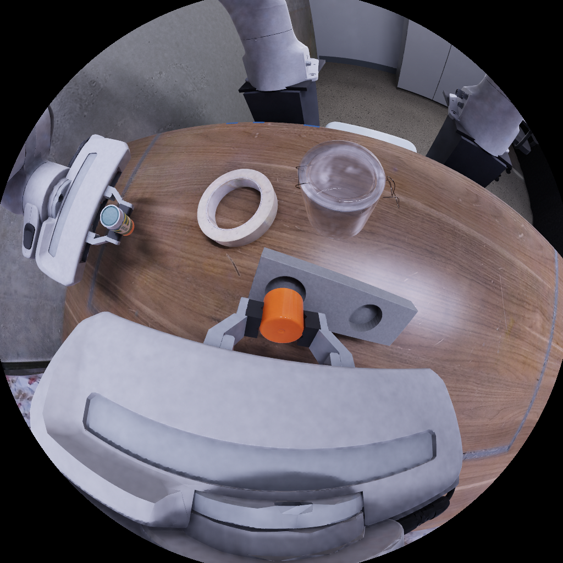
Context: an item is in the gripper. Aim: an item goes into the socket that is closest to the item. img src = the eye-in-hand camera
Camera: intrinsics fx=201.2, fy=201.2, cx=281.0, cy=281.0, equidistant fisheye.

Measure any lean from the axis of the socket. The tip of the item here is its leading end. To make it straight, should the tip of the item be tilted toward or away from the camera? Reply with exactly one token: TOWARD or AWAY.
AWAY

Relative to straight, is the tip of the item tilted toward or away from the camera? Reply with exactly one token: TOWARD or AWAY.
TOWARD

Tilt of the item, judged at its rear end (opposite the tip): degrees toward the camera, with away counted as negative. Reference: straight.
-9°

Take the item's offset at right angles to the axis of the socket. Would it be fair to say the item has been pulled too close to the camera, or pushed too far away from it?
pulled

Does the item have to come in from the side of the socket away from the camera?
No

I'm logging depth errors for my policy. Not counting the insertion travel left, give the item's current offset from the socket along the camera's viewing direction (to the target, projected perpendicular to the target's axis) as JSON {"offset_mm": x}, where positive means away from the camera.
{"offset_mm": -3.2}
